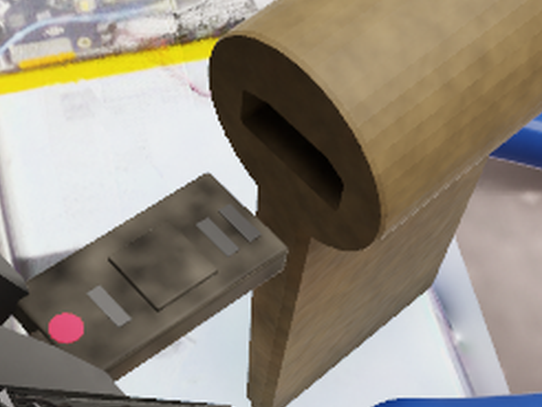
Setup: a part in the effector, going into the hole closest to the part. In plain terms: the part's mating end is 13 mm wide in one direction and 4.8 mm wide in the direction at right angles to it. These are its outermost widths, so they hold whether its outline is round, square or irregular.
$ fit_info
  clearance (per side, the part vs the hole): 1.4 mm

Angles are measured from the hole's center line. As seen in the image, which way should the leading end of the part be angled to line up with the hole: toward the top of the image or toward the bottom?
top
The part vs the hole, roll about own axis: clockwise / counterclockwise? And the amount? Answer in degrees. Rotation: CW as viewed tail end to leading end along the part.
counterclockwise, 2.1°
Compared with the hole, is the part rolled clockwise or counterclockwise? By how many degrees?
counterclockwise, 2.1°
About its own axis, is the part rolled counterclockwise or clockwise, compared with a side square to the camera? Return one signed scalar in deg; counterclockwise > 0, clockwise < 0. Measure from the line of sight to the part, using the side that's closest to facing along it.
26.8
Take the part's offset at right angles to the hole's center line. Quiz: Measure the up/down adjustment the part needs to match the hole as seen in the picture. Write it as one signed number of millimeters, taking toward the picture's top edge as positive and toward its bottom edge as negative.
+3 mm
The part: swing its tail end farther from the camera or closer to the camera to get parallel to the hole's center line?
farther
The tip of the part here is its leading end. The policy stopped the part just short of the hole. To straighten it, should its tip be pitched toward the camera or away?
Its tip should be pitched toward the camera.
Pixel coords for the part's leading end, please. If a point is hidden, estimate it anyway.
(247, 218)
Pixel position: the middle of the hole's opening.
(290, 147)
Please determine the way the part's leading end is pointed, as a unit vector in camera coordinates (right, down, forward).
[0.75, -0.52, 0.42]
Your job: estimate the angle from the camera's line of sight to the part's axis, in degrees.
62.1°
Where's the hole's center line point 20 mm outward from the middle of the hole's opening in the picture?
(147, 253)
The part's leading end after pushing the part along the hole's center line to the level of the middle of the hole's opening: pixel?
(307, 173)
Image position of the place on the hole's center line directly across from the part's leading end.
(230, 192)
